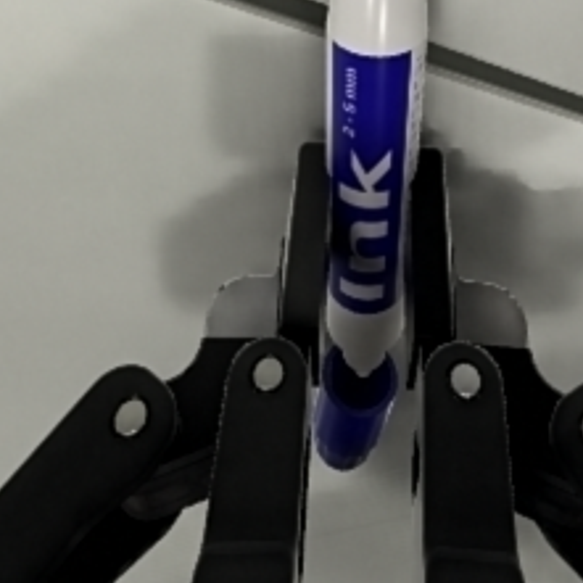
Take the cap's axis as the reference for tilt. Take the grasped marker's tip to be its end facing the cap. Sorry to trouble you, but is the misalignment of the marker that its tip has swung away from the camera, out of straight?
Yes
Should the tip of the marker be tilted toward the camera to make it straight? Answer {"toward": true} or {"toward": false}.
{"toward": true}
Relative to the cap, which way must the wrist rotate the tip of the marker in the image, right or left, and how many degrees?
Left, 8 degrees
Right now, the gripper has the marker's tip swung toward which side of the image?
Right
